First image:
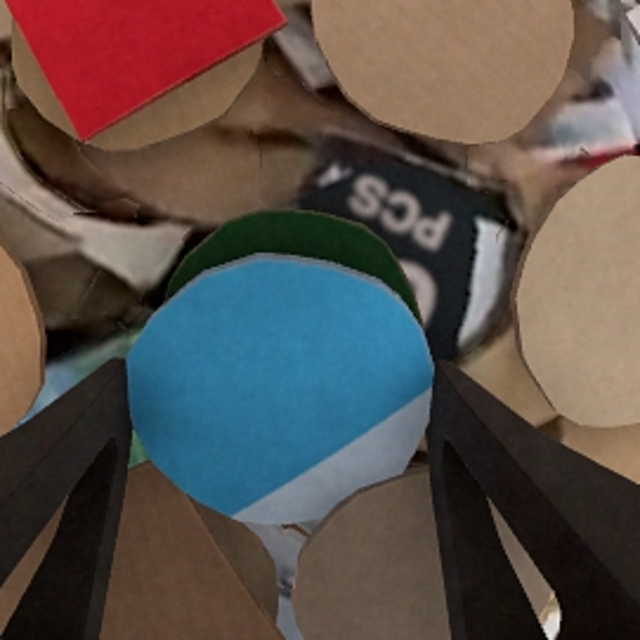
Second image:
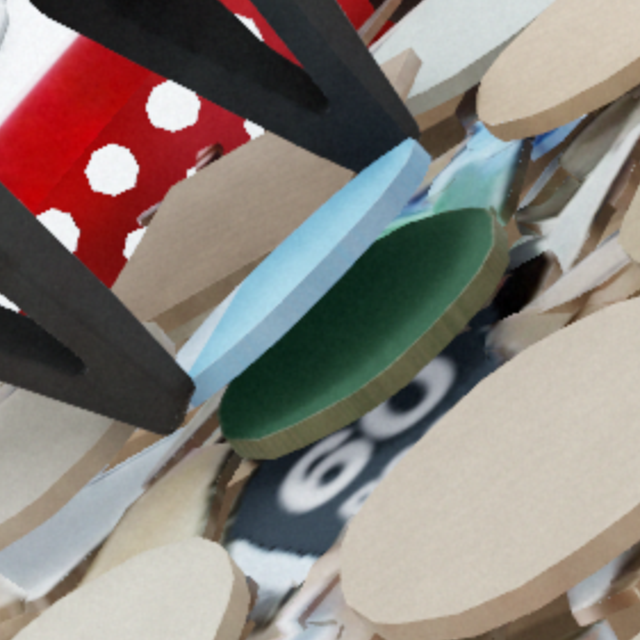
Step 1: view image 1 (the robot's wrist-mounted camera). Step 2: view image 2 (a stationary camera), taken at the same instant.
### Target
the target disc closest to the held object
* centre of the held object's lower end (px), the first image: [279, 395]
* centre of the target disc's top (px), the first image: [292, 341]
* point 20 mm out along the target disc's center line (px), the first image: [295, 362]
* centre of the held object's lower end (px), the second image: [297, 287]
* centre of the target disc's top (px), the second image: [350, 322]
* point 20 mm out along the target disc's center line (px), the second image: [268, 220]
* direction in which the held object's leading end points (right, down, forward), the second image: [0.69, 0.71, 0.15]
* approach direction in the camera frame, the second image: [0.60, 0.74, 0.32]
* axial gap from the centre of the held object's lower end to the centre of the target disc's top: 6.6 mm
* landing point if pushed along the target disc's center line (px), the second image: [323, 320]
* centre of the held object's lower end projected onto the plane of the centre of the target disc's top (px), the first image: [279, 386]
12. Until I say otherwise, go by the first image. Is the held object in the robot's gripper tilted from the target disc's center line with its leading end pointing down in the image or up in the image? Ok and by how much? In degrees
up, 11°
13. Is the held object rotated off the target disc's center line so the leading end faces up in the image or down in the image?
up
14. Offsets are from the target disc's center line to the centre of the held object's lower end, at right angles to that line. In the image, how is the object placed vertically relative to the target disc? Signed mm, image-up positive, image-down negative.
-9.2 mm
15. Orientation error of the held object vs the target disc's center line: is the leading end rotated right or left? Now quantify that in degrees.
0°
